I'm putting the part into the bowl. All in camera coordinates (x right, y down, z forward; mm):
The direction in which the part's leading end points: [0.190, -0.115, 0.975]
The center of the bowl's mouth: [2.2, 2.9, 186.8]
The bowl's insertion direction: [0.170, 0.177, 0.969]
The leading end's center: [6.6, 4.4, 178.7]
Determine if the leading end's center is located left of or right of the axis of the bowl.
right
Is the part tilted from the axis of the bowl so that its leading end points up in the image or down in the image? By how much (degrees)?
up, 17°
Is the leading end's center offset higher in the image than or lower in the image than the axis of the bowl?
lower
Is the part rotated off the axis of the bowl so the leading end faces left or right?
right
